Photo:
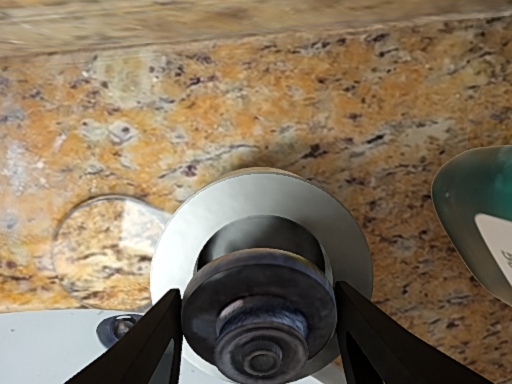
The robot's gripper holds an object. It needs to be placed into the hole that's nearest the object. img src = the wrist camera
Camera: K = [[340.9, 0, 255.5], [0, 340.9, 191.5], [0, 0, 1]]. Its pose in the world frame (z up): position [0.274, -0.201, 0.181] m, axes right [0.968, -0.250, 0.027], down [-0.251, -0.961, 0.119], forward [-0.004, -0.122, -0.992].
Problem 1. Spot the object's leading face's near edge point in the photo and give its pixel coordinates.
(251, 248)

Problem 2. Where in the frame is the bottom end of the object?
(258, 309)

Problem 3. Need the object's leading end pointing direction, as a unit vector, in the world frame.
[0.08, 0.34, -0.94]

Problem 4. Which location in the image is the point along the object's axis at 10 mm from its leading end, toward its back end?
(260, 335)

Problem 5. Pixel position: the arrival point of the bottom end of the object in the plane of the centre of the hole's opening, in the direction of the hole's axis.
(257, 294)

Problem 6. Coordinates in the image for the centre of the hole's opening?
(262, 283)

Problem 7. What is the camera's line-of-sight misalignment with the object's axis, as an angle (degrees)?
46.6

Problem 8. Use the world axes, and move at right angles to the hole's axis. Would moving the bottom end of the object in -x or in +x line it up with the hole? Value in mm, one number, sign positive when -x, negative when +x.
-2.8

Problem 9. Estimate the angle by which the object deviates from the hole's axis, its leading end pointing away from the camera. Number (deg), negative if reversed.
-20.5

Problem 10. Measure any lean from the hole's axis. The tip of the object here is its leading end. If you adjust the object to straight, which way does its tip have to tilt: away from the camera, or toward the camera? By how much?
Away from the camera, 20.5 degrees

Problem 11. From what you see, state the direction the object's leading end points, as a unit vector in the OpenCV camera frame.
[-0.03, -0.46, 0.89]

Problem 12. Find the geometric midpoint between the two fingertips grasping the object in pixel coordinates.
(258, 299)

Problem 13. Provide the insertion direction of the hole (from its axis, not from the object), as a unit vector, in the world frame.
[0.00, 0.00, -1.00]

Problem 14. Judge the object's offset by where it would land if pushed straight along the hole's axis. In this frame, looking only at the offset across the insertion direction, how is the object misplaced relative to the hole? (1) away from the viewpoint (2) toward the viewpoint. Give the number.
1

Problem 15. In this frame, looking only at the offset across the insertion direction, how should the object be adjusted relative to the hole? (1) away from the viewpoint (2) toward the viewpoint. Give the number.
2

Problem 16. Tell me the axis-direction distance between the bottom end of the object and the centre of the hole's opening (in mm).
11.7

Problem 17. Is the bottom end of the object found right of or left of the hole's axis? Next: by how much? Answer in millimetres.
2.2 mm left

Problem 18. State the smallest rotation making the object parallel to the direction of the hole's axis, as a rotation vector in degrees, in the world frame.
[-20, 5, 0]

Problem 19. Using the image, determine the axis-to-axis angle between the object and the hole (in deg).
20.6
